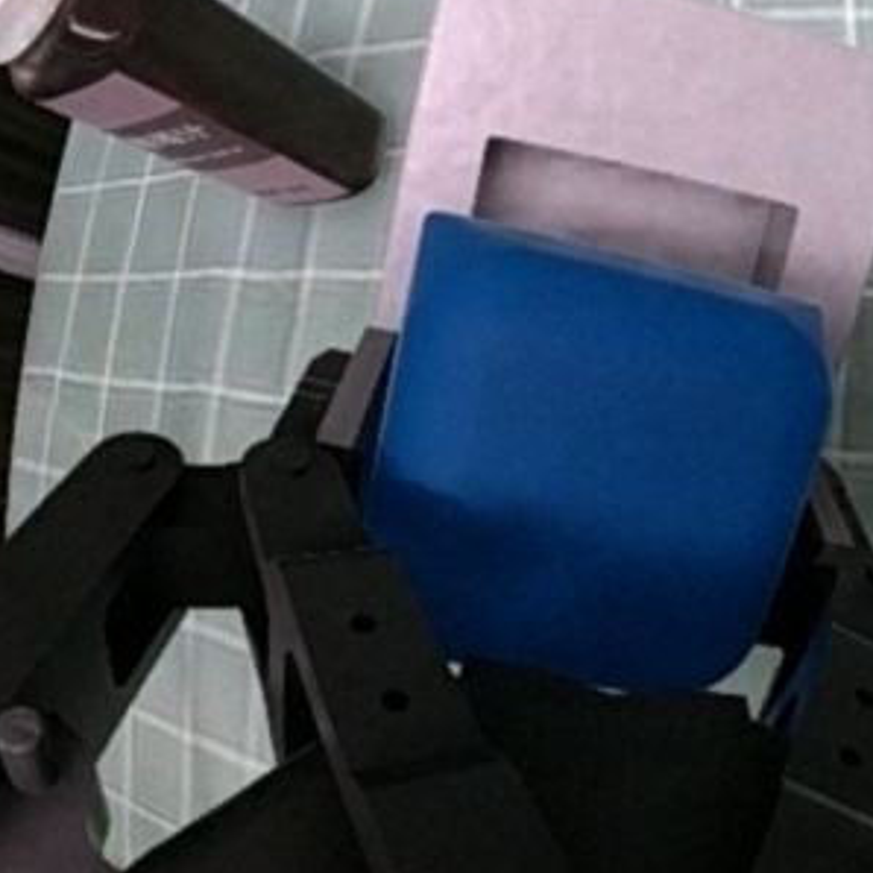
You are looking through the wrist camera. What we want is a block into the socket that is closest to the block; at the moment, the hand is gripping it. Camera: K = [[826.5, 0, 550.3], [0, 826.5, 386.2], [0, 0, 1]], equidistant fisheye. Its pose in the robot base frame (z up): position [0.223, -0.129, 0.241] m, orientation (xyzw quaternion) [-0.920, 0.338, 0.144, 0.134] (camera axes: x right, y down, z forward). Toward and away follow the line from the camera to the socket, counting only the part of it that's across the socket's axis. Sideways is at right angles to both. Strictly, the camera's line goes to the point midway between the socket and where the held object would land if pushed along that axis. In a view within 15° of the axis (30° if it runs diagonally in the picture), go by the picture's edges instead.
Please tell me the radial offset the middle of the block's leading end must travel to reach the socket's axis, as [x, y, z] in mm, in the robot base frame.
[16.4, -0.3, -0.2]

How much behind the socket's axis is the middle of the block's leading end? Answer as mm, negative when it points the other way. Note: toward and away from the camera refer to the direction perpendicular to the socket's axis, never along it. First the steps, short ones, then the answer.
Leading end at (565, 406), socket at (613, 326)
Gap along the axis ≈ 18.7 mm
Pushed straight in, it lands at (556, 375)
Its miss has a component of 24.2 px away from the viewer
Scale that way ≈ 4.39 px/mm
Offset = 24.2 / 4.39 = 5.5 mm
=> 5.5

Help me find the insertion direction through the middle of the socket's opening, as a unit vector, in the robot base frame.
[0.00, 0.62, -0.79]

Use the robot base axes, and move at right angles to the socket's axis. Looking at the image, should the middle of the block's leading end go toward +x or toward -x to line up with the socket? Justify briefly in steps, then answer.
Move to the right ≈ 15.4 mm, along [0.93, -0.28, -0.22]
Move away from the viewer ≈ -5.5 mm, along [-0.36, -0.73, -0.58]
x: 15.4 × 0.93 + -5.5 × -0.36 = 16.3 mm
=> +x

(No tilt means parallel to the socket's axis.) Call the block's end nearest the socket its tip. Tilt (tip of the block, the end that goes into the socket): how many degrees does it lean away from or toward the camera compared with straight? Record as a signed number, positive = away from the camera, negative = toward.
8°

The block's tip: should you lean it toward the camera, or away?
toward

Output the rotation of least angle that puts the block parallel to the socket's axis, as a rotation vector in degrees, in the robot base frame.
[6, -4, -3]

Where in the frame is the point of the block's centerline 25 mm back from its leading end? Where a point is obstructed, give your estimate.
(577, 440)

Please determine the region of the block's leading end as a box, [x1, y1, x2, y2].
[377, 210, 757, 579]

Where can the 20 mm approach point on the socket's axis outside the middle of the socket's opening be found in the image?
(629, 354)

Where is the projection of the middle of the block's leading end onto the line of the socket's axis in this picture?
(628, 352)

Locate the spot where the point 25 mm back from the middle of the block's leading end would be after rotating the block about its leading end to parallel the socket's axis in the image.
(579, 459)
